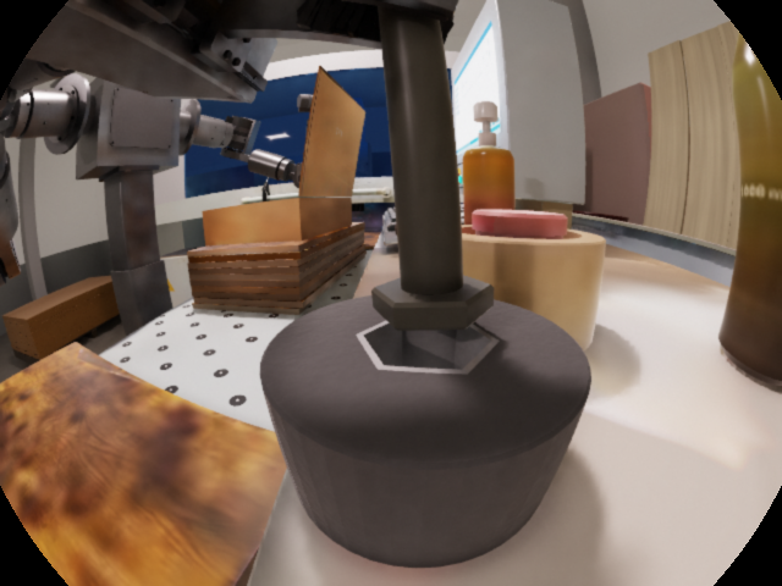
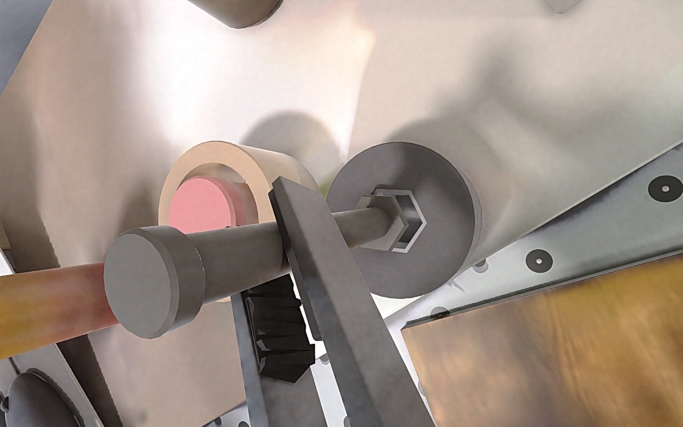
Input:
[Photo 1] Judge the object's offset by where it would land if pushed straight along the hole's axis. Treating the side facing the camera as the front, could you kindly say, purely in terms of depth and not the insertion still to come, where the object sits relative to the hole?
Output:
Behind it
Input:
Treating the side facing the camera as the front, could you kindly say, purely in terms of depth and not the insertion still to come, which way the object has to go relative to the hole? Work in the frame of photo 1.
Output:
Toward the front
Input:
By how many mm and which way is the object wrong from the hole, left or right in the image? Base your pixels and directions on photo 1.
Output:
1.4 mm right
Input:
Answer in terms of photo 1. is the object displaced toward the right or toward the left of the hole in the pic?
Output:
toward the right
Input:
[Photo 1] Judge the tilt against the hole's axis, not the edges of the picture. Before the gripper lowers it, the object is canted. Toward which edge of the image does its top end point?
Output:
Left
